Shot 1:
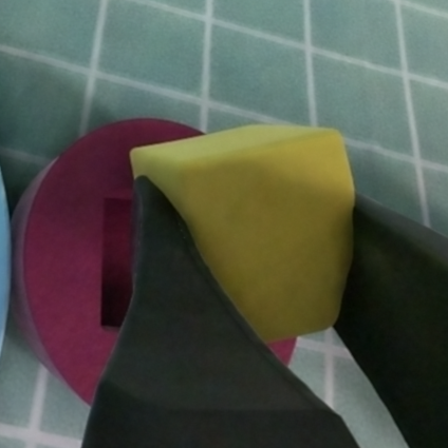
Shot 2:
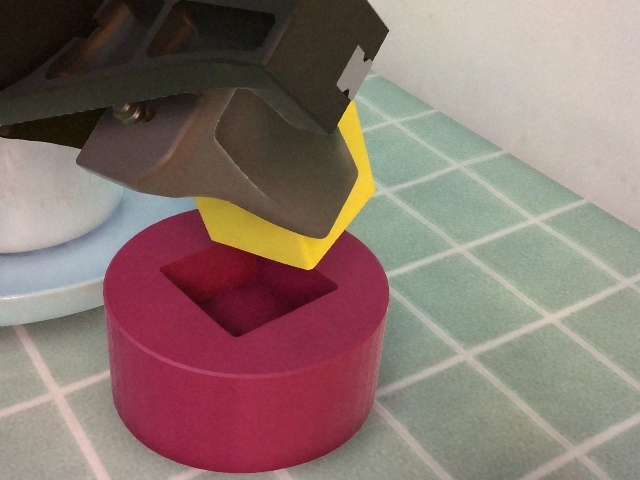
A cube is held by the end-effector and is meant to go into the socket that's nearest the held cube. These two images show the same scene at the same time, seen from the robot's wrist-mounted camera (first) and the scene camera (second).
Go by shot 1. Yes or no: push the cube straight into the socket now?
No. Swing the cube's tail end 15 degrees up in the image and 8 degrees away from the camera, pivoting on its leading end. Turn it 16 degrees clockwise, as seen from its tail end. Shift the cube 12 mm down in the image and 5 mm towards the camera. Then slide it straight in.
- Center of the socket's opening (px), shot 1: (167, 259)
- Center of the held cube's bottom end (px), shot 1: (206, 203)
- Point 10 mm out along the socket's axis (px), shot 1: (184, 258)
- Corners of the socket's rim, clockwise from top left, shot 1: (103, 182), (225, 197), (237, 343), (100, 332)
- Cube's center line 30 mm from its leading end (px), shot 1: (274, 231)
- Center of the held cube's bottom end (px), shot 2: (292, 214)
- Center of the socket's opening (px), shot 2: (248, 278)
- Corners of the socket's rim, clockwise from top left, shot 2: (156, 269), (259, 227), (340, 287), (234, 339)
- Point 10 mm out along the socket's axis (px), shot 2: (249, 248)
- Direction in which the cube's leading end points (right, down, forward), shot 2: [0.20, 0.73, 0.65]
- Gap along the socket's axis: 18 mm
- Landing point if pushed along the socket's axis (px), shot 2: (289, 267)
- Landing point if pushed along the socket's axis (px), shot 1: (174, 211)
